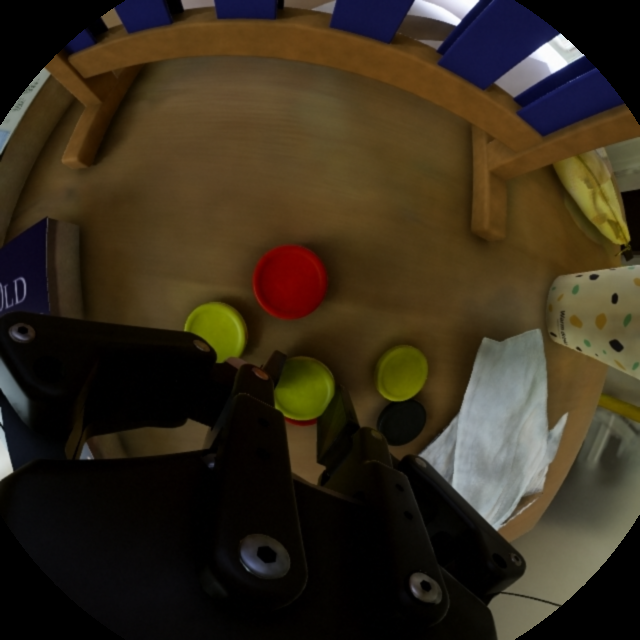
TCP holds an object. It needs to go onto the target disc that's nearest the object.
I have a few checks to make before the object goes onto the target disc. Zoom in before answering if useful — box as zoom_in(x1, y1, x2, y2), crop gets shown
zoom_in(210, 290, 390, 470)
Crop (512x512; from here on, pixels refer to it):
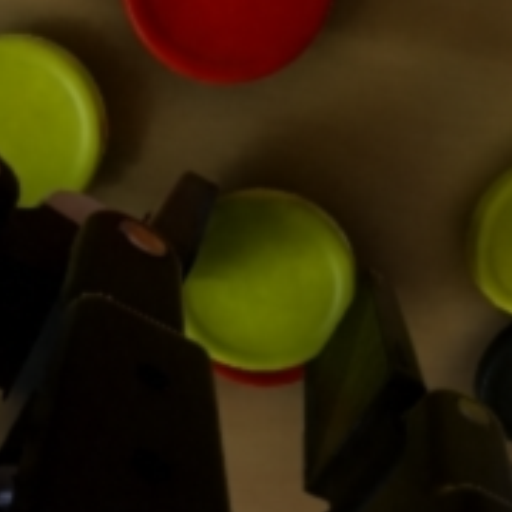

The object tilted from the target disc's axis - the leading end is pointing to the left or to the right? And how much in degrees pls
Right, 6°

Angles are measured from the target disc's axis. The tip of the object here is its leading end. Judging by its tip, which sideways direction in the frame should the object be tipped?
Left

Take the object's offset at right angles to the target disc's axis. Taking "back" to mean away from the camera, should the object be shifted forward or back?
back

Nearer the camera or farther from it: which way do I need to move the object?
Farther from it.

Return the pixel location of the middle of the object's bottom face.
[262, 276]

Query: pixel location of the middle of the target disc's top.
[270, 313]

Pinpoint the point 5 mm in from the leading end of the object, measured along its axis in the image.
[261, 287]

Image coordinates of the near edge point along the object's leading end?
[243, 188]

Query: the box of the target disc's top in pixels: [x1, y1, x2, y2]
[180, 229, 357, 389]

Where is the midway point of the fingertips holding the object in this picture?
[262, 279]

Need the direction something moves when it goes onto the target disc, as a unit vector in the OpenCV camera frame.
[-0.15, -0.13, 0.98]

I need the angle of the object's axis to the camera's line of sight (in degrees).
22°

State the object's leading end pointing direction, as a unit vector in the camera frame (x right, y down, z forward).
[-0.04, -0.13, 0.99]

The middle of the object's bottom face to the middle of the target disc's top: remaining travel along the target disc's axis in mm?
2.5 mm

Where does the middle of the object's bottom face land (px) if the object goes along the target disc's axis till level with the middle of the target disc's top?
[260, 271]

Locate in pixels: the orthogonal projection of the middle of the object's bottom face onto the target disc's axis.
[272, 319]
